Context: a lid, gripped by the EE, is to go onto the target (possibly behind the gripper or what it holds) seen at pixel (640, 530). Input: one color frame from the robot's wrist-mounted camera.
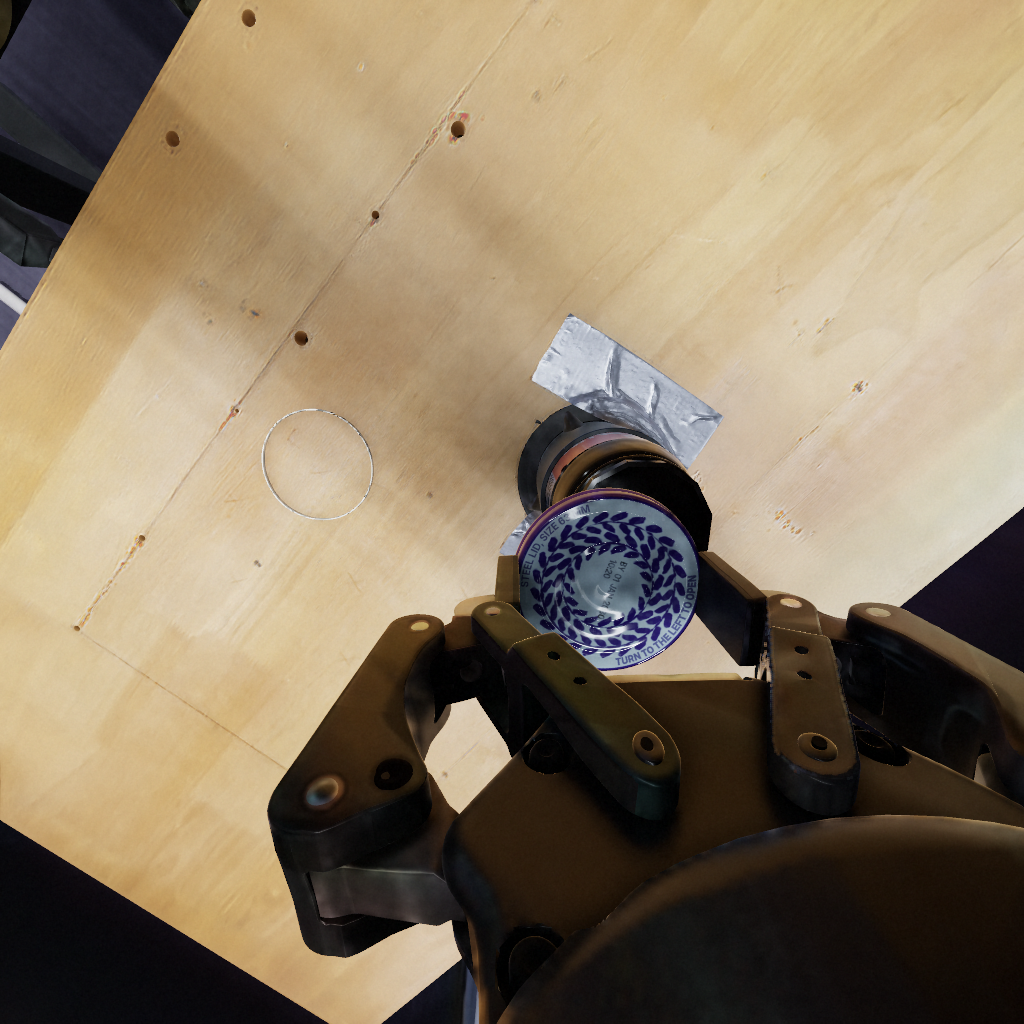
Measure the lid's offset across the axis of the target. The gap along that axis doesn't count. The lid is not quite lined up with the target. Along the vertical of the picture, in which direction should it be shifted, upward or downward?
Upward
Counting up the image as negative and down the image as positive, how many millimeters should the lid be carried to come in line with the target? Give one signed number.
-9.6 mm
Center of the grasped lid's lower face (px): (603, 578)
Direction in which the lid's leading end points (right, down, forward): [-0.01, -0.23, 0.97]
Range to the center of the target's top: 19.9 cm
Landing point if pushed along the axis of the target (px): (592, 552)
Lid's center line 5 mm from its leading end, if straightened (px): (606, 584)
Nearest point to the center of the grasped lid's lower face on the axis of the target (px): (660, 554)
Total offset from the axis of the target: 21.9 mm
